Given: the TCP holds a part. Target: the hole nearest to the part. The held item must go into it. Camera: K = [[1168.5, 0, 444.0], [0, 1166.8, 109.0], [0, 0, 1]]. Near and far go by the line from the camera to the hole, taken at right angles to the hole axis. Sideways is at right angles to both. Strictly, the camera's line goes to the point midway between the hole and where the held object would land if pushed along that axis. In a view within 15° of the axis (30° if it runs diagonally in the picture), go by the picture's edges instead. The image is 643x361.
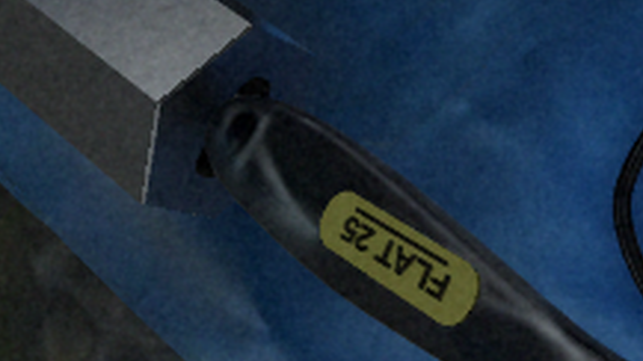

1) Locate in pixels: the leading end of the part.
(218,118)
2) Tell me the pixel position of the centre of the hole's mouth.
(233,127)
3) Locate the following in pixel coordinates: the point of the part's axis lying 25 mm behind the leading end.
(295,177)
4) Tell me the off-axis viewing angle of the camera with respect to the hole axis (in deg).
55
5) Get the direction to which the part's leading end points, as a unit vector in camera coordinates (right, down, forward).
[-0.64, -0.38, 0.67]
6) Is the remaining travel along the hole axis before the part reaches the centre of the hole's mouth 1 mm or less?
Yes
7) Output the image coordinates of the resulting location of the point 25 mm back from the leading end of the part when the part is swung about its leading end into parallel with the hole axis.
(313,192)
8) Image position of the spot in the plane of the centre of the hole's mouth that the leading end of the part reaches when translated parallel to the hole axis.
(214,115)
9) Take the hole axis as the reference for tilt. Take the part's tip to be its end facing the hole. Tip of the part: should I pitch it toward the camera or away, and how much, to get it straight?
Toward, 15°
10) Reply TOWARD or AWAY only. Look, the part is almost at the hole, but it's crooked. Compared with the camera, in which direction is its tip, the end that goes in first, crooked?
AWAY
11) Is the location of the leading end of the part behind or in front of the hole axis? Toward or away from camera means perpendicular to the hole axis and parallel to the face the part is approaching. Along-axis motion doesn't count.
In front
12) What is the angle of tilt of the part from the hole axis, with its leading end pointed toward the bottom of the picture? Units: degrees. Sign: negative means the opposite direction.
0
